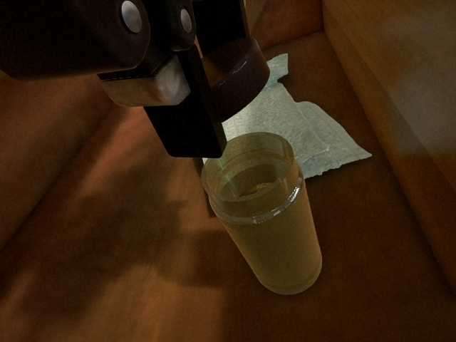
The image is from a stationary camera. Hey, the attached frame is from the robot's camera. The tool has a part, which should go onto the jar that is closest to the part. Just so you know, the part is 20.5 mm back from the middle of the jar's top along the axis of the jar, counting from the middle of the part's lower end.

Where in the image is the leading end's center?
x=220, y=97

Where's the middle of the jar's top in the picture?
x=244, y=162

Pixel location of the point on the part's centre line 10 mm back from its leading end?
x=206, y=75

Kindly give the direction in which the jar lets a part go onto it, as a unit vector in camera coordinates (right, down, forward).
[0.33, 0.68, 0.65]

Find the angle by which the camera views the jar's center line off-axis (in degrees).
50

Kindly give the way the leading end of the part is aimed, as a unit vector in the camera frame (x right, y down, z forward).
[0.50, 0.66, 0.56]

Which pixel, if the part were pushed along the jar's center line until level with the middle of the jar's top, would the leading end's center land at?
x=235, y=136

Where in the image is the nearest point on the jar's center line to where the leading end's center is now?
x=227, y=120

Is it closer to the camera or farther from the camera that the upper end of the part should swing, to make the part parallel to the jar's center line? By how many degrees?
5° closer

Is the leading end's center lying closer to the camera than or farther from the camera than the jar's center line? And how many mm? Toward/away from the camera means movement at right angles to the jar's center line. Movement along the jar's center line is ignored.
19 mm farther

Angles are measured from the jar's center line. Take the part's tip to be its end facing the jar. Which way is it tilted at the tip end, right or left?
right

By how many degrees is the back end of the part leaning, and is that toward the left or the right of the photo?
10°, toward the left.
